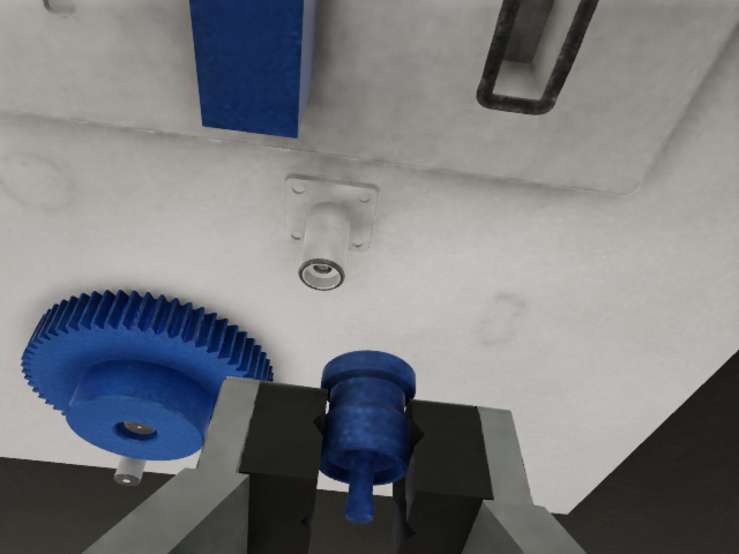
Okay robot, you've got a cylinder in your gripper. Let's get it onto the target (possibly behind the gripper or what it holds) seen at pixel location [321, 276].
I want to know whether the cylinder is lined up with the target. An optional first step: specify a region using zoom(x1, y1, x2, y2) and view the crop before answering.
zoom(140, 124, 570, 554)
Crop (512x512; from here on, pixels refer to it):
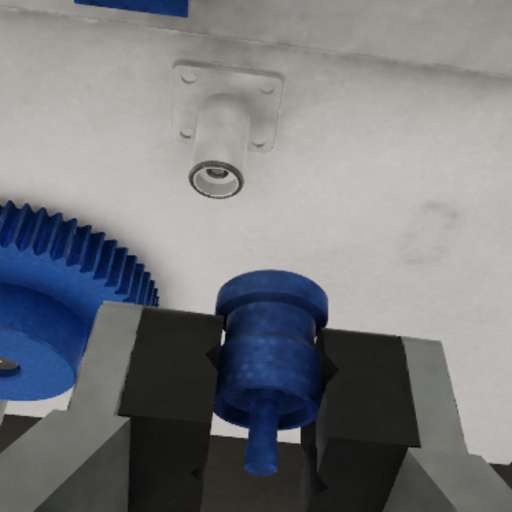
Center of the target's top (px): (215, 182)
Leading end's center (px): (272, 298)
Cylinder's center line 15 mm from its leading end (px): (265, 409)
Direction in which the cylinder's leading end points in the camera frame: [0.05, -0.75, 0.66]
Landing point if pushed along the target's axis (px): (280, 178)
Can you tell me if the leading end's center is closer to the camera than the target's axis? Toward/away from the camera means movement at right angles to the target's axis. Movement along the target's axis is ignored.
Yes
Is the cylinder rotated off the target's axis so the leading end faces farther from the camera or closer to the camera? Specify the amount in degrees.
0.0°
